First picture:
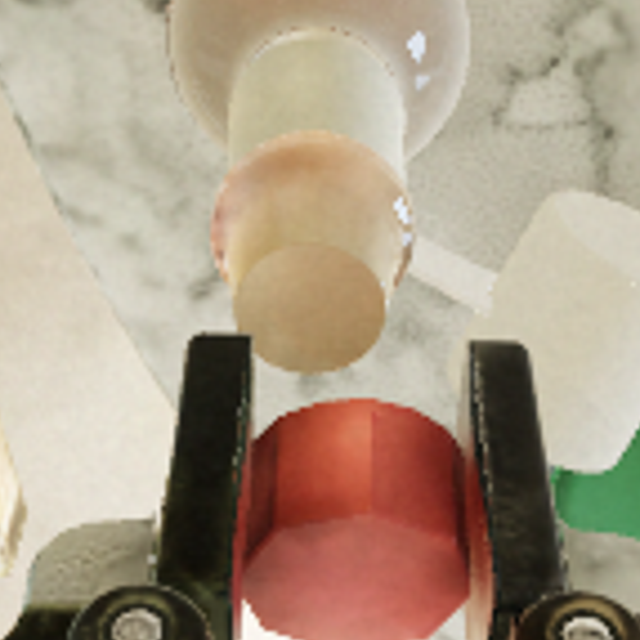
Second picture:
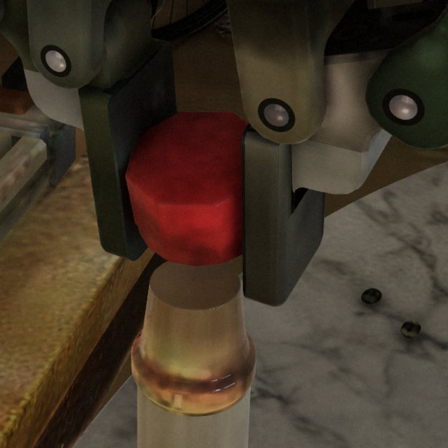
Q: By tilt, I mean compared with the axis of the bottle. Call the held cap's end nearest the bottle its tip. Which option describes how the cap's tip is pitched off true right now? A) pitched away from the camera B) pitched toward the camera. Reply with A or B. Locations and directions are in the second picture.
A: A
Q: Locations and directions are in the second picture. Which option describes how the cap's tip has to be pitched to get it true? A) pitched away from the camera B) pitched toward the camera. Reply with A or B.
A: B
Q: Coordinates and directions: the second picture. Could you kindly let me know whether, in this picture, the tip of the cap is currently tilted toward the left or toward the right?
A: The tip is tilted toward the right.
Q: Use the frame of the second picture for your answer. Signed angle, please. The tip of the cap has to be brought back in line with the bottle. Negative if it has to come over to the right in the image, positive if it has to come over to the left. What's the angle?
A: 6°
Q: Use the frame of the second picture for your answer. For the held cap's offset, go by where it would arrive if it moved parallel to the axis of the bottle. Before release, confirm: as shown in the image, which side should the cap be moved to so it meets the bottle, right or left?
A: Left
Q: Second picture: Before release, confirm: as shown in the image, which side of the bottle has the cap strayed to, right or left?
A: Right
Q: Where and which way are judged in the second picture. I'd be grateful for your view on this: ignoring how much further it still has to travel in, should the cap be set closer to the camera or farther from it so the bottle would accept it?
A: farther
